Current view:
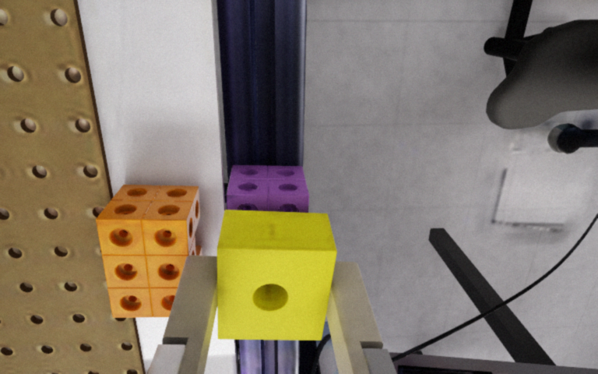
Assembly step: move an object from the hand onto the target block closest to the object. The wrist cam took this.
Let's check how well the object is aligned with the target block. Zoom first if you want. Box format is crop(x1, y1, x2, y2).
crop(220, 160, 390, 330)
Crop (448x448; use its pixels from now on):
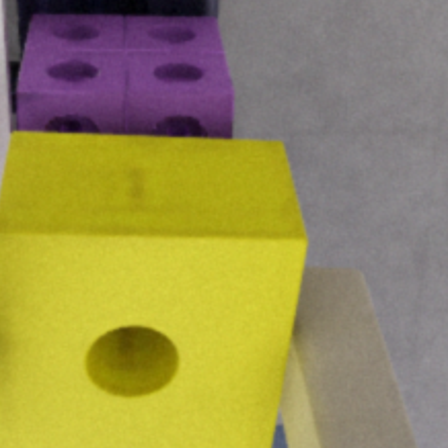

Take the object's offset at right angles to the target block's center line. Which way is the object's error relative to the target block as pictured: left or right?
Right

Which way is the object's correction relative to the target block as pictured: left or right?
Left

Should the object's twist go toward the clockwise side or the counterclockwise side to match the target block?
counterclockwise

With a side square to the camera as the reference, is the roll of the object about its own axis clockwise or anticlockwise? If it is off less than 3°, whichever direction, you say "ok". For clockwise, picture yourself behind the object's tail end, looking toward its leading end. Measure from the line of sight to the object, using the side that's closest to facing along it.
Clockwise

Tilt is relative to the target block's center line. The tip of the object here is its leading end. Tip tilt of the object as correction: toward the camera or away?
As correction, the tip should be tilted 3° away from the camera.

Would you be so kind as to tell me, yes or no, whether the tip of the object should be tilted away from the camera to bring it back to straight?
Yes
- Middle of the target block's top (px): (123, 226)
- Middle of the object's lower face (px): (140, 251)
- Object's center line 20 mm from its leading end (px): (141, 322)
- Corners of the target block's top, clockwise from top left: (13, 90), (236, 92), (219, 345), (21, 348)
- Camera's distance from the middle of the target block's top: 20.8 cm
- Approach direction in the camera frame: [-0.08, -0.41, 0.91]
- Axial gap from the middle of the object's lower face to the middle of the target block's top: 8.6 mm
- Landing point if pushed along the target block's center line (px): (139, 226)
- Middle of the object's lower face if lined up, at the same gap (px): (123, 251)
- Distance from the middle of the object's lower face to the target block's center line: 3.1 mm
